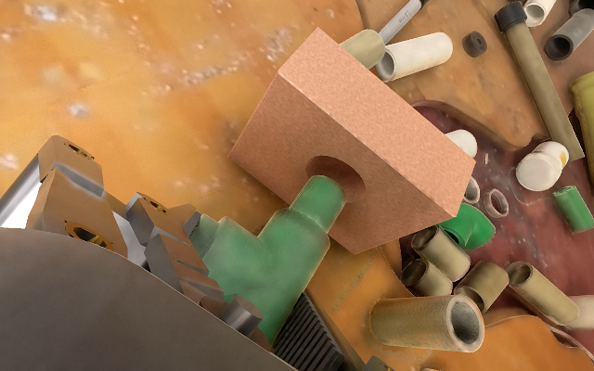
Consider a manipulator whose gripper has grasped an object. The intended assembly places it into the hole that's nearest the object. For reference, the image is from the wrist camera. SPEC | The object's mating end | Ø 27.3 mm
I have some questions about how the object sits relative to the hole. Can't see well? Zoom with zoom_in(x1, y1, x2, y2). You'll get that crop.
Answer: zoom_in(190, 80, 440, 330)
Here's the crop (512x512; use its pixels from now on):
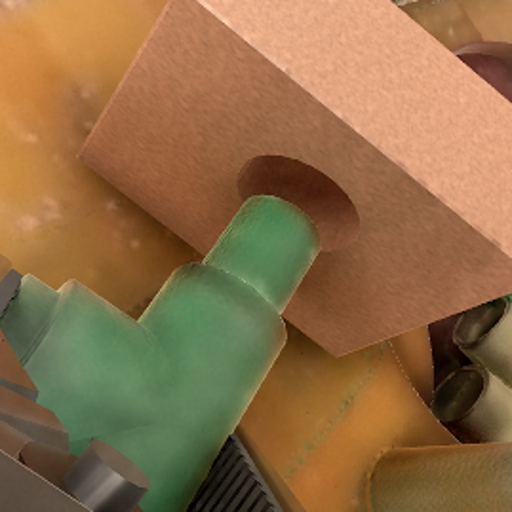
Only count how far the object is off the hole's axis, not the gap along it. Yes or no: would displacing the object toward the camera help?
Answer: Yes
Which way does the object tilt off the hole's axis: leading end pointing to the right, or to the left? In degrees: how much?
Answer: Right, 1°
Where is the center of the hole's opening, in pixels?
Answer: [296, 205]
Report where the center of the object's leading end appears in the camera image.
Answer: [282, 225]
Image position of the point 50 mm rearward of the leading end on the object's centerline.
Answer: [164, 411]
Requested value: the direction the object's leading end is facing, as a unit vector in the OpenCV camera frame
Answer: [0.49, -0.70, 0.51]
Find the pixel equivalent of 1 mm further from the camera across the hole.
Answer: 2.6
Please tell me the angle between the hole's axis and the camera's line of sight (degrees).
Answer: 55°
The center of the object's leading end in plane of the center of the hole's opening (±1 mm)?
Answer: No
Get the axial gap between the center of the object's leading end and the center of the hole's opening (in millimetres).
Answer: 3.1 mm
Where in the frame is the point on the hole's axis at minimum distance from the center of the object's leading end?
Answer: [290, 215]
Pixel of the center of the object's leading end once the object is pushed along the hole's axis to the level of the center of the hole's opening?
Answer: [288, 215]
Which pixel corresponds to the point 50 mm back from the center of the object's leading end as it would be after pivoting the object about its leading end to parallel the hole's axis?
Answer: [166, 412]
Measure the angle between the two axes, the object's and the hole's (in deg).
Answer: 1°
